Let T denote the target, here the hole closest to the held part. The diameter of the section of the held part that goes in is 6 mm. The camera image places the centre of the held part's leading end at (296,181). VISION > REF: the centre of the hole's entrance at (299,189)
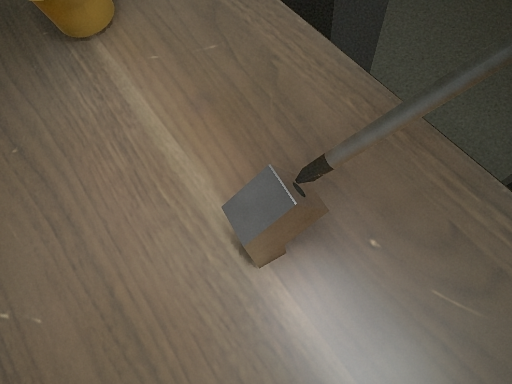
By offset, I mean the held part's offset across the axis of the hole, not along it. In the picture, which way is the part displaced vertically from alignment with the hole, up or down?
Up
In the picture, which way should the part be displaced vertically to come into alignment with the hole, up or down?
Down
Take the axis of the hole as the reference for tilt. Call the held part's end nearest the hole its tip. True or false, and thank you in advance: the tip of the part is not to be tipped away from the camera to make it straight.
True
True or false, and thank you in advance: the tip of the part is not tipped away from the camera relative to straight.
False
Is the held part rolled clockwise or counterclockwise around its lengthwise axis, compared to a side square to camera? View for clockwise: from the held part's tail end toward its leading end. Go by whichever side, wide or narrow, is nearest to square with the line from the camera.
clockwise
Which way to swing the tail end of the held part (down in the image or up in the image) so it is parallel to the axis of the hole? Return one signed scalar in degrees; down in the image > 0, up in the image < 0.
-7
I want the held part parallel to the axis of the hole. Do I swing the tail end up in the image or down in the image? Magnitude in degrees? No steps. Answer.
7° up
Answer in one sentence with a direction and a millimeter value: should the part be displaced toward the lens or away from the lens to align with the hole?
It should be displaced 6 mm away from the lens.
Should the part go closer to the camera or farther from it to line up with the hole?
Farther
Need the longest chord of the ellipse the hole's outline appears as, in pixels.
19
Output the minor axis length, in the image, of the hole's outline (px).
5
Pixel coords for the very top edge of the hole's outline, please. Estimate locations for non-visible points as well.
(293,182)
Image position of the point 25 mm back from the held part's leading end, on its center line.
(361,141)
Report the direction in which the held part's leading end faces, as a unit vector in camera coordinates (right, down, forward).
[-0.68, 0.45, 0.57]
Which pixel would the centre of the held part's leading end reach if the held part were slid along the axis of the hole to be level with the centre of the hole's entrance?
(290,186)
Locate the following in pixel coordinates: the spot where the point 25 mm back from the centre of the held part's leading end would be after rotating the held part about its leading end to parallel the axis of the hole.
(357,130)
